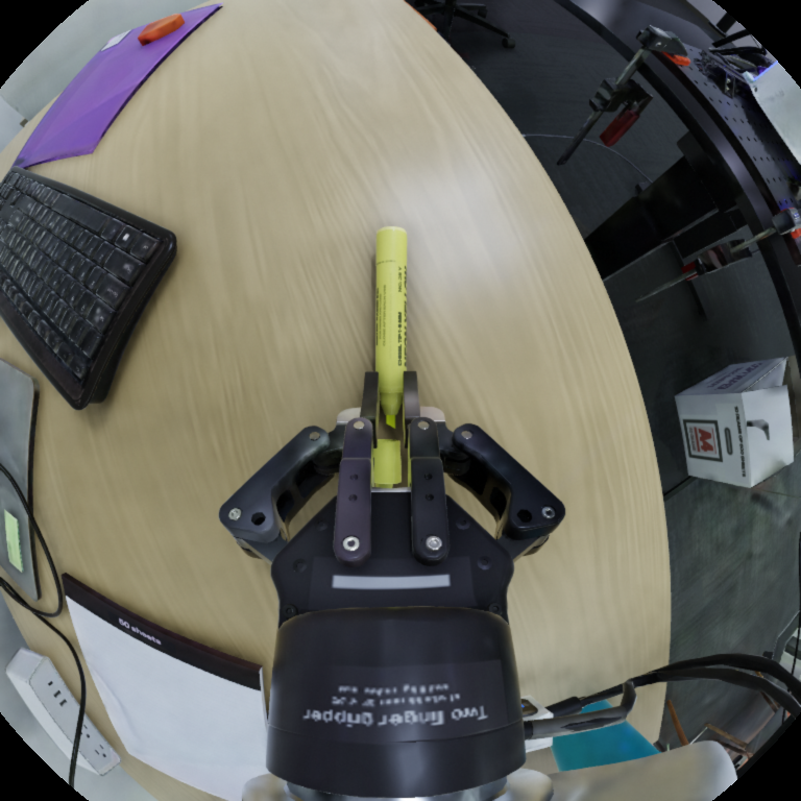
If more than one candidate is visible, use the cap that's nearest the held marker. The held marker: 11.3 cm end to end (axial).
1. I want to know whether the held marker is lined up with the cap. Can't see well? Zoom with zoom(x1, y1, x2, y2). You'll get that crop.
zoom(330, 370, 440, 480)
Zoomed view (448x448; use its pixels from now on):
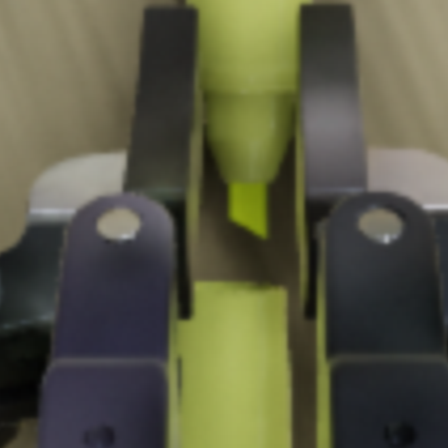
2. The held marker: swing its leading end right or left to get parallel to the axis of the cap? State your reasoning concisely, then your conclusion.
Leading end at [255, 236]
20 mm back along its center line: [255, 87]
If it were straight, that would be at [264, 87]
The difference has a component of 8.4 px left
At about 7.42 px/mm, that's 8.4 / 7.42 = 1.1 mm
Its back end leans asin(1.1 / 20) = 3° that way, so its leading end points right
=> left
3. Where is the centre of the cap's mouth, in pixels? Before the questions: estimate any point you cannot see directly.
[231, 286]
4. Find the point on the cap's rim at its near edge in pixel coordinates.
[230, 291]
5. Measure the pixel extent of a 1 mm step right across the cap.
7.5
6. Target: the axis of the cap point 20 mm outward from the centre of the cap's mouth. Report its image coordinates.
[239, 136]
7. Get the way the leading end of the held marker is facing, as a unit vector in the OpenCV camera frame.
[0.00, 1.00, 0.04]
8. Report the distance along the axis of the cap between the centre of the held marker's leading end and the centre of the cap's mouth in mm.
6.7 mm
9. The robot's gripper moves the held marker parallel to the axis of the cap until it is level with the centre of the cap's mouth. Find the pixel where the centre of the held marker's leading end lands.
[252, 286]
